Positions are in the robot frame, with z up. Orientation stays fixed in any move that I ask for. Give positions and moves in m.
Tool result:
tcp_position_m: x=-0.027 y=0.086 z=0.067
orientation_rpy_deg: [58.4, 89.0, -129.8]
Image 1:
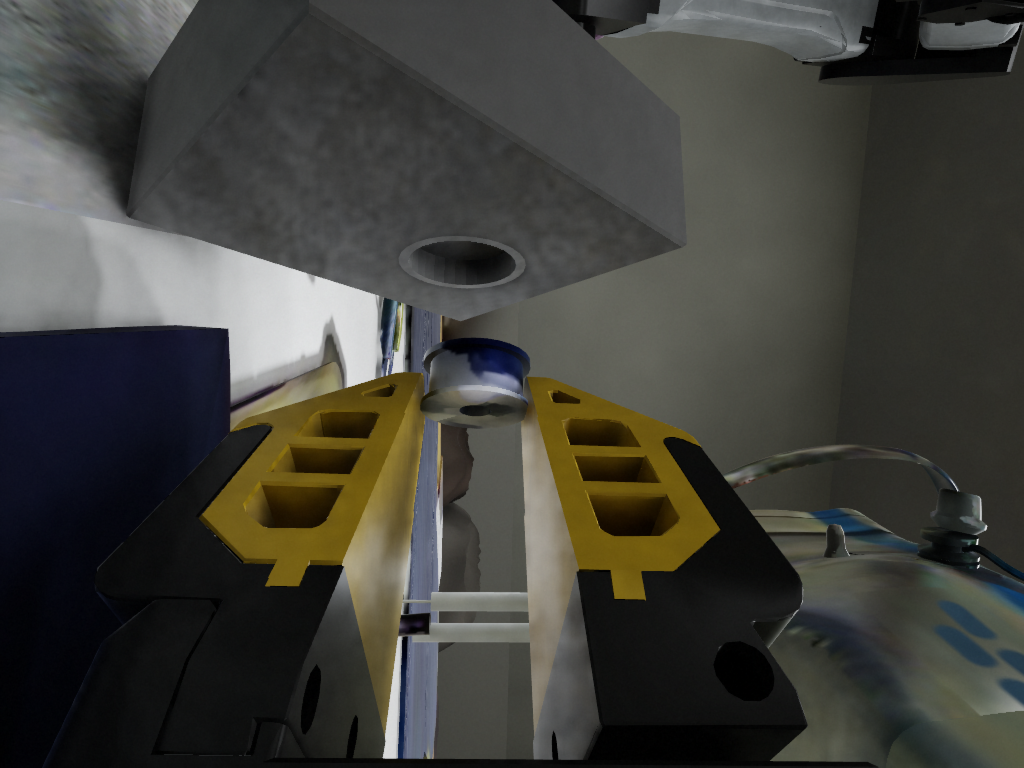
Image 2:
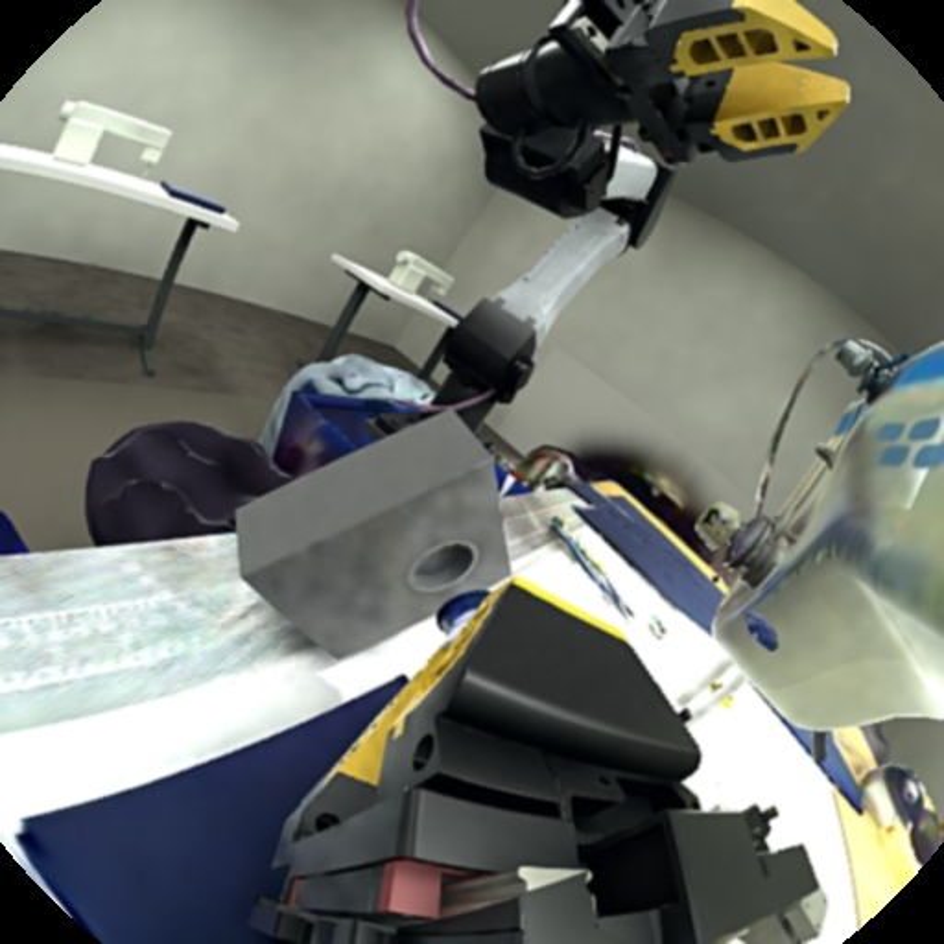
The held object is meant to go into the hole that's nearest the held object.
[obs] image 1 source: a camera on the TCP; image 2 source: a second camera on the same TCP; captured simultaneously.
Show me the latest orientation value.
[58.4, 89.0, -129.8]
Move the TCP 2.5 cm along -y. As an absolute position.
x=-0.027 y=0.061 z=0.067
